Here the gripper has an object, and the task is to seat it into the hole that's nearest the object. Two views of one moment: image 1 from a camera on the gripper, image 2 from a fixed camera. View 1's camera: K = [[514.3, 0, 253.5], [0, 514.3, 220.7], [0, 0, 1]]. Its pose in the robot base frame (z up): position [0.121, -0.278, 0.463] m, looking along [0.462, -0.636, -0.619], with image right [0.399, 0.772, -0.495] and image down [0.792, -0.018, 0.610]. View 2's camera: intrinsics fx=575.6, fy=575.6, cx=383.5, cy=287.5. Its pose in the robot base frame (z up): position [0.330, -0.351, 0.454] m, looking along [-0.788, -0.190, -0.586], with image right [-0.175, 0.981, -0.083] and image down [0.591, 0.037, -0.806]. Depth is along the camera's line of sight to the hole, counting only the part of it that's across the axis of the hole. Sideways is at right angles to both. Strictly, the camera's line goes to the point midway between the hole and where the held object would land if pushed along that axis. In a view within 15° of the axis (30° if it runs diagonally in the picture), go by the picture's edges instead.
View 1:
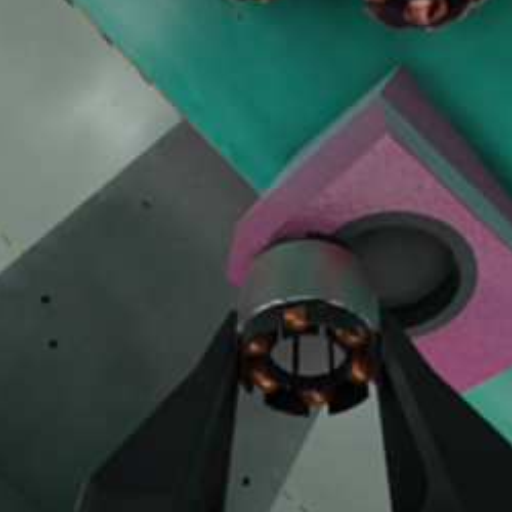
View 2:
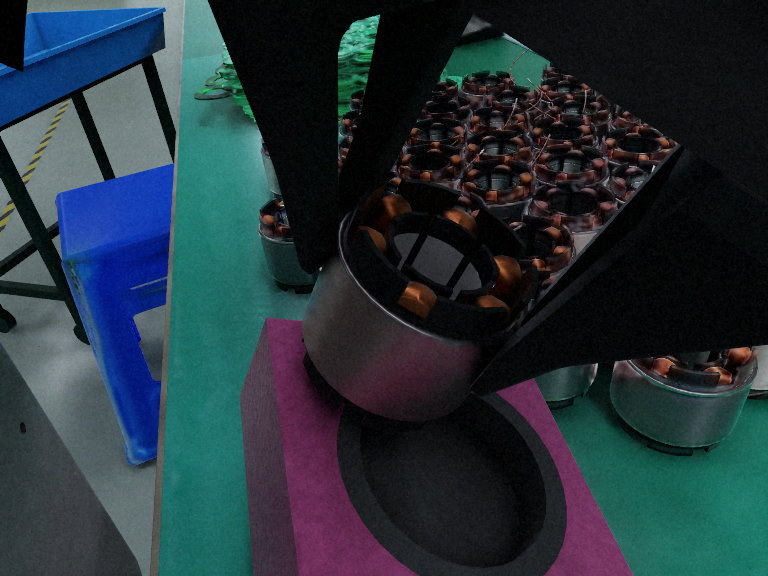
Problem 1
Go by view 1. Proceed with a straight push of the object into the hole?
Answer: Not yet. Move the object 28.5 mm right and 8.7 mm away from the camera. Then guide it straight in.
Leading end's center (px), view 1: (307, 279)
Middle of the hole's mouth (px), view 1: (389, 281)
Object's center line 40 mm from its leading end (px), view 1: (307, 369)
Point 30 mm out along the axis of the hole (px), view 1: (401, 343)
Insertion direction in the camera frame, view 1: [0.11, -0.54, 0.84]
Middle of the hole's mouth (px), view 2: (455, 463)
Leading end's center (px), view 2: (380, 360)
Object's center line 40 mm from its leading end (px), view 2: (448, 242)
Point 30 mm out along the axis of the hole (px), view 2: (518, 387)
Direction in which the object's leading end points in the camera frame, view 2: [-0.36, 0.69, 0.63]
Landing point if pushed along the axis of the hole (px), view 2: (371, 377)
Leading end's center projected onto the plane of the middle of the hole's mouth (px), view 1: (308, 267)
